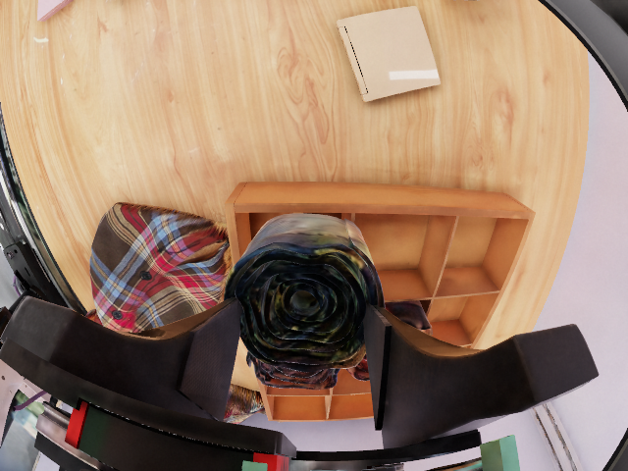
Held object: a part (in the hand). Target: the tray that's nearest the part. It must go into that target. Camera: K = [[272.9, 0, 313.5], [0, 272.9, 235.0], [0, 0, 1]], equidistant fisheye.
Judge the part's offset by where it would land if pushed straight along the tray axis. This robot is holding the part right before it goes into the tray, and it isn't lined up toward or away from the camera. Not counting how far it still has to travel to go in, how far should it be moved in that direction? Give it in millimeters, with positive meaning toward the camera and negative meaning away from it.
-2.9 mm
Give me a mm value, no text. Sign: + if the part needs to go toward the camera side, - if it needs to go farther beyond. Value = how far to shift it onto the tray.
-2.9
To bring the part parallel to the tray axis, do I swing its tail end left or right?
Right
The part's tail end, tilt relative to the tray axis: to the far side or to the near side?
Near side
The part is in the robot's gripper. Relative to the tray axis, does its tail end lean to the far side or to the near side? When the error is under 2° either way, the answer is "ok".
Near side
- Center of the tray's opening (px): [293, 262]
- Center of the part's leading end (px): [309, 267]
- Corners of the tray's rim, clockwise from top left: [234, 211], [352, 212], [342, 301], [246, 301]
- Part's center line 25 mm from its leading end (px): [307, 284]
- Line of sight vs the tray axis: 34°
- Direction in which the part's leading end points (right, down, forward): [0.04, -0.33, 0.94]
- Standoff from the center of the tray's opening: 10.3 mm
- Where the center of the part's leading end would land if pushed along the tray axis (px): [309, 259]
